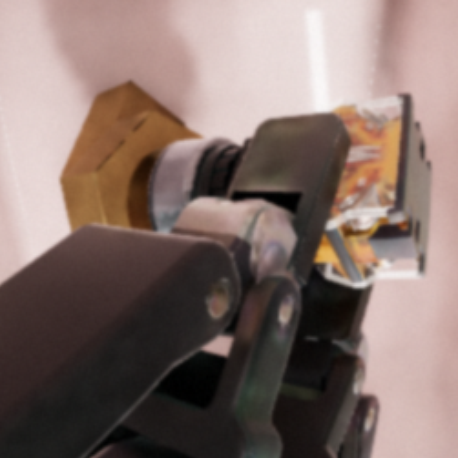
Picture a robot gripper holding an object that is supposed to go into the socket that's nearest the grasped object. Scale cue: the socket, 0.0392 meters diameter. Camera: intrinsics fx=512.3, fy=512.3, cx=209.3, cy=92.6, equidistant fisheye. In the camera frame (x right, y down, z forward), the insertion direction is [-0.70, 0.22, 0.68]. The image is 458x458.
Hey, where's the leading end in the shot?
(181, 201)
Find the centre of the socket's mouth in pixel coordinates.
(174, 205)
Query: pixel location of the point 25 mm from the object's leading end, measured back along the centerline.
(259, 198)
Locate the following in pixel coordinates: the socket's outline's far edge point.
(215, 201)
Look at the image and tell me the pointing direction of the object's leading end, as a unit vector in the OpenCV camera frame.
[-0.83, 0.15, 0.53]
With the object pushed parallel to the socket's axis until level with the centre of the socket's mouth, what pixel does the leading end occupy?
(138, 205)
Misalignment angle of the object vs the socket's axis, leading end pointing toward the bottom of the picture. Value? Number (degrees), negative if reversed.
-3
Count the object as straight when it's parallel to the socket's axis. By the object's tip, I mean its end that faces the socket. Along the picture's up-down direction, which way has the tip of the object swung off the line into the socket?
Upward
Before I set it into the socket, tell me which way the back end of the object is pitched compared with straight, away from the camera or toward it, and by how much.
Away from the camera by 12°
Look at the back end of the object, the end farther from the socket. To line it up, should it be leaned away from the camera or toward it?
Toward it
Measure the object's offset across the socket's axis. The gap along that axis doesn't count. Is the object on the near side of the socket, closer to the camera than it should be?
Yes
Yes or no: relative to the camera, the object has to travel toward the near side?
No
